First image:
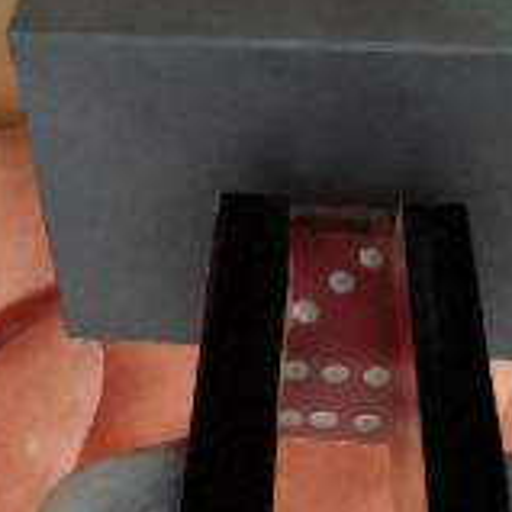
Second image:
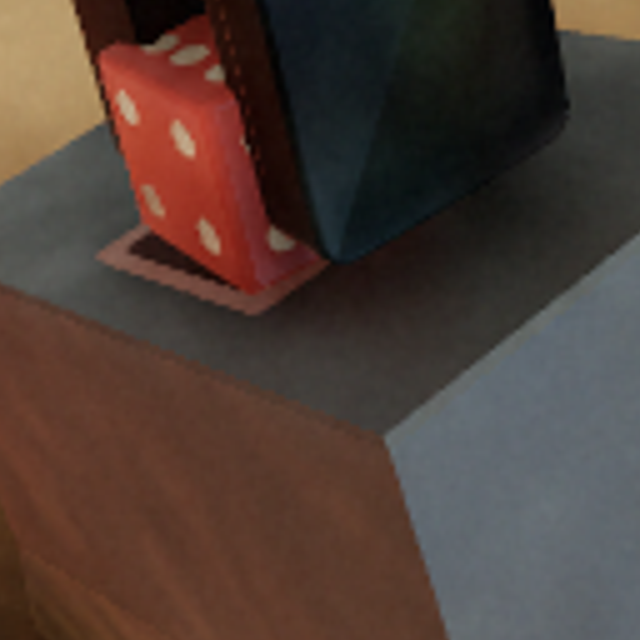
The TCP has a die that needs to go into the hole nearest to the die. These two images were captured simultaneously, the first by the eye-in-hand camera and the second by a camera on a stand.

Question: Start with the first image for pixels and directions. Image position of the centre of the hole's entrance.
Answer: (305, 264)
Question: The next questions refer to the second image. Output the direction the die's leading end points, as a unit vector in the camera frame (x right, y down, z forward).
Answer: [0.26, 0.90, 0.35]
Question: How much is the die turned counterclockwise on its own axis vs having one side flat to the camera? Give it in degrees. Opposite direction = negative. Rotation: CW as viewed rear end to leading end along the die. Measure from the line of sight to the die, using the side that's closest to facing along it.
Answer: 27.6
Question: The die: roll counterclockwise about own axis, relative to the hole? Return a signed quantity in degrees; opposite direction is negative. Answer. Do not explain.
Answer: -9.1
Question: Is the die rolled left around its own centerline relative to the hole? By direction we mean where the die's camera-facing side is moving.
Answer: Yes
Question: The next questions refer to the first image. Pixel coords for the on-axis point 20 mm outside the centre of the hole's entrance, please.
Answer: (287, 444)
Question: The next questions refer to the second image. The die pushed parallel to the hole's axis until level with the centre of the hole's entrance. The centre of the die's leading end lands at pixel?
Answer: (283, 230)
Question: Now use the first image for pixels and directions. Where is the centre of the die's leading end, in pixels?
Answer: (329, 275)
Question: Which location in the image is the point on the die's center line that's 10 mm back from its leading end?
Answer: (330, 360)
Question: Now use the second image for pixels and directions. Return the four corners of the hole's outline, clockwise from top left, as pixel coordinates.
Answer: (121, 251), (269, 152), (412, 187), (257, 297)
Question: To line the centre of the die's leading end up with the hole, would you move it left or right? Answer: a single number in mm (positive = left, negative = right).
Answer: 1
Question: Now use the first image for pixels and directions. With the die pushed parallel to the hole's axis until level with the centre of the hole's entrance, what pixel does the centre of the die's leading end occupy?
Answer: (329, 268)
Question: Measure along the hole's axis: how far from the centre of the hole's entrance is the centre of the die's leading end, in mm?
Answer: 1 mm
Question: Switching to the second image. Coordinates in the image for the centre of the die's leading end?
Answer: (279, 219)
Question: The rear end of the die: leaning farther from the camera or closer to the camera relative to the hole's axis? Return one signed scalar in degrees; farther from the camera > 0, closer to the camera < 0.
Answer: -3.2
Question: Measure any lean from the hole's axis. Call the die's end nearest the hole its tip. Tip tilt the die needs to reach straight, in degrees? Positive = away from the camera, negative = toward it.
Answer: -3.2°
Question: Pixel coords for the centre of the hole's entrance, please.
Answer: (263, 219)
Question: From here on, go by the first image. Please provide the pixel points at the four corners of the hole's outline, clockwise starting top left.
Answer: (231, 213), (374, 219), (376, 313), (240, 306)
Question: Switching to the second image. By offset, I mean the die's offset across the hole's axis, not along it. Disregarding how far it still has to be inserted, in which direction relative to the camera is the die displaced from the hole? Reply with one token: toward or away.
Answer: toward
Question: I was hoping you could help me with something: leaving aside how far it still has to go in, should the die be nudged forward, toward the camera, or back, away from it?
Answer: back
